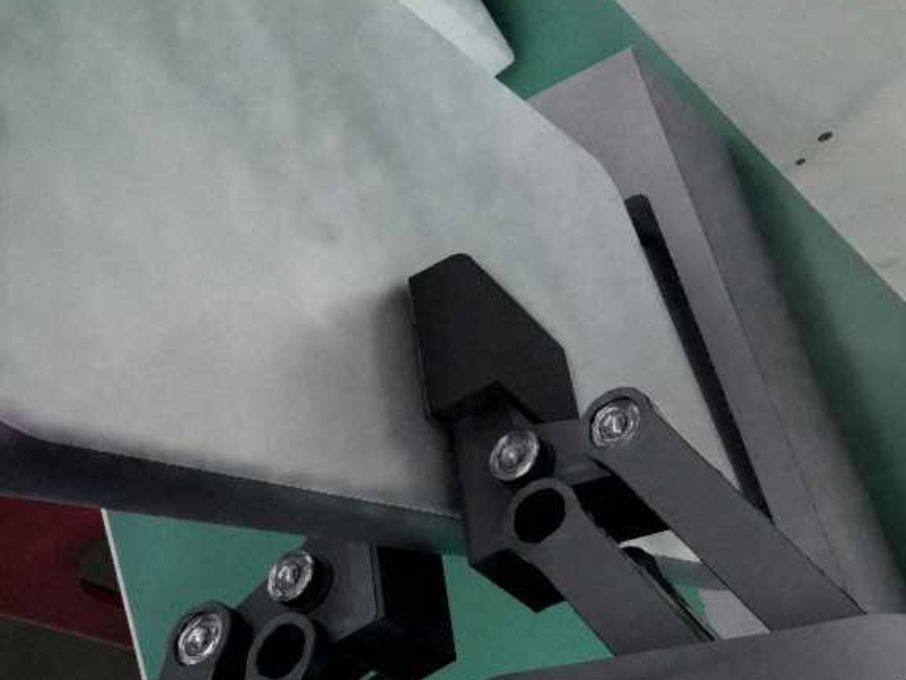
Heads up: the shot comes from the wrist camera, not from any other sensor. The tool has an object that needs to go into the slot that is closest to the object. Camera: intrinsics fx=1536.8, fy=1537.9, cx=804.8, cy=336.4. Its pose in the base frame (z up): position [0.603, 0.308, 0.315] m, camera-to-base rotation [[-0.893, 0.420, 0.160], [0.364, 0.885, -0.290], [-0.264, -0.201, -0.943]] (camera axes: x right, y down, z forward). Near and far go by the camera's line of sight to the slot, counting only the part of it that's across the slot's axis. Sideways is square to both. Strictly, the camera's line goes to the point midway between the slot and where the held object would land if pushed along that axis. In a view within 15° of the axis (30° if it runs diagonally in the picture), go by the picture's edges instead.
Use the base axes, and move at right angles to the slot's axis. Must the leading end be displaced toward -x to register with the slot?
no
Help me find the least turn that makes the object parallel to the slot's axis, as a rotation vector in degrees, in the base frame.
[0, 0, 0]
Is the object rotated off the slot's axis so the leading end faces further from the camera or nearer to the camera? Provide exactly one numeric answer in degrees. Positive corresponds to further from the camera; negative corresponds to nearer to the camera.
1
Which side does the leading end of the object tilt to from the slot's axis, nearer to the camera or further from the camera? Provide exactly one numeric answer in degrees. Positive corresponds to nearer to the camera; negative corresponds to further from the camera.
-1
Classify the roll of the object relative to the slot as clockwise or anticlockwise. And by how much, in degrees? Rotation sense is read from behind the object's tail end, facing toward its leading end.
1 degree anticlockwise
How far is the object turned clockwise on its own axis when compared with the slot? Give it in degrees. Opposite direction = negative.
-1
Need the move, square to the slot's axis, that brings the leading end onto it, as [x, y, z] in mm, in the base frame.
[2.2, -2.7, 0.0]
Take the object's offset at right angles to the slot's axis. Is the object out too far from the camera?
No
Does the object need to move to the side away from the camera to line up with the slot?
Yes
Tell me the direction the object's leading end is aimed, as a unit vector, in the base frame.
[0.01, -0.01, -1.00]
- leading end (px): (668, 373)
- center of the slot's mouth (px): (694, 386)
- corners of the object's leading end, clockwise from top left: (576, 208), (618, 186), (768, 552), (722, 574)
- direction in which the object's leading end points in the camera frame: [0.25, 0.20, 0.95]
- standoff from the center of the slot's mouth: 2.14 cm
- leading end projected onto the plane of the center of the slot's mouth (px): (709, 394)
